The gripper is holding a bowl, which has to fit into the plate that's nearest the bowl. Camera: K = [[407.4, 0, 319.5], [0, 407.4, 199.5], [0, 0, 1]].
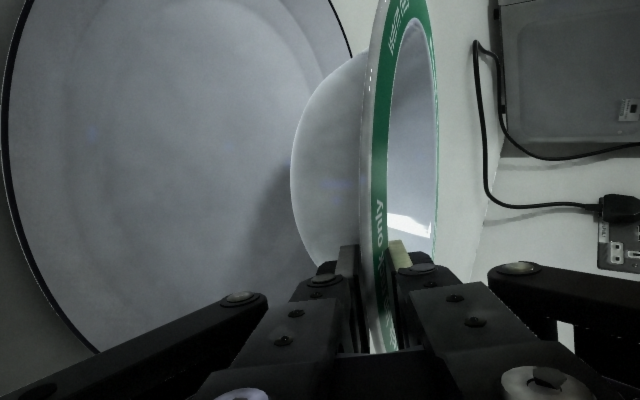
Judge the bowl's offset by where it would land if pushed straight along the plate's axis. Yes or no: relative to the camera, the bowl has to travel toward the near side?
Yes
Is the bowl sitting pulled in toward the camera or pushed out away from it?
Pushed out away from the camera, 26.8 mm.
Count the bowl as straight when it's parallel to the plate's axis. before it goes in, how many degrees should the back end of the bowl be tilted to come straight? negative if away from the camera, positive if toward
+10°
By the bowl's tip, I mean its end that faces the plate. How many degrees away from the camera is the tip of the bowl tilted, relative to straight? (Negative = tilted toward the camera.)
-10°
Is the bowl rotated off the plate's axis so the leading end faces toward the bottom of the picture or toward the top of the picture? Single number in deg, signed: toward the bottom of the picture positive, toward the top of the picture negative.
+1
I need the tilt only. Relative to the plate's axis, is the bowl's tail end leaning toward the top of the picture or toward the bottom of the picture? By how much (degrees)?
Up, 1 degree
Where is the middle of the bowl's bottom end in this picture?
[322, 177]
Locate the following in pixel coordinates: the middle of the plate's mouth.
[267, 156]
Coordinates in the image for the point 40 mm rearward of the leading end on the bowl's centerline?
[406, 178]
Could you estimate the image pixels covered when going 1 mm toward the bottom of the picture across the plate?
2.3
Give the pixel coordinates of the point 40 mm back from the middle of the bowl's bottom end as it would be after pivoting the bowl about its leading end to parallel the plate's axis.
[402, 180]
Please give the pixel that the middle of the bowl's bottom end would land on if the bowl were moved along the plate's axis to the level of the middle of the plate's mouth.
[302, 176]
